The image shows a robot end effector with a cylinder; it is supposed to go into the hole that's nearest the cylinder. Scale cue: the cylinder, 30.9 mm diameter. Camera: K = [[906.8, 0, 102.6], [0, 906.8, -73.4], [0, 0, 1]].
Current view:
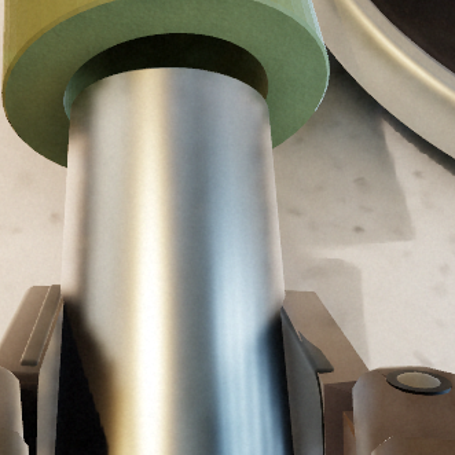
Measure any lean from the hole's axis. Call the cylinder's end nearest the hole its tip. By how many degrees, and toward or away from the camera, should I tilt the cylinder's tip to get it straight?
8 degrees, away from the camera.
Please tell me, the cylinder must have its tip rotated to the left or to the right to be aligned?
To the left.
